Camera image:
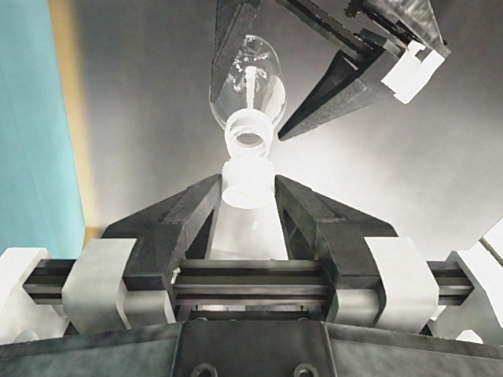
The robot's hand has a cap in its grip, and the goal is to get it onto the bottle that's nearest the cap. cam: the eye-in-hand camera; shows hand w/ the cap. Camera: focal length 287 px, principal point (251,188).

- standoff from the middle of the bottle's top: 11.1 mm
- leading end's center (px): (248,169)

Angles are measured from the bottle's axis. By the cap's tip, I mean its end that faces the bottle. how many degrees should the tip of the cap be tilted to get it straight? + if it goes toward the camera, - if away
-23°

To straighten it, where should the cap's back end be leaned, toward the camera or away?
It should be leaned toward the camera.

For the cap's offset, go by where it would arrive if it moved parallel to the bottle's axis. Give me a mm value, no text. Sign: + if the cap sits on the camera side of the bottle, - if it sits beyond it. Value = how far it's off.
-7.9

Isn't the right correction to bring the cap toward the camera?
Yes
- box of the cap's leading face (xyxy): [222, 154, 274, 182]
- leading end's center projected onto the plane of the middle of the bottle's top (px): (248,159)
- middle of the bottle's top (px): (248,148)
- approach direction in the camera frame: [-0.01, -0.61, 0.79]
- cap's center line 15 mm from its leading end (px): (248,192)
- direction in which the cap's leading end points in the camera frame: [0.00, -0.87, 0.49]
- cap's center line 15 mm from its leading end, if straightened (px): (248,185)
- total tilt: 23°
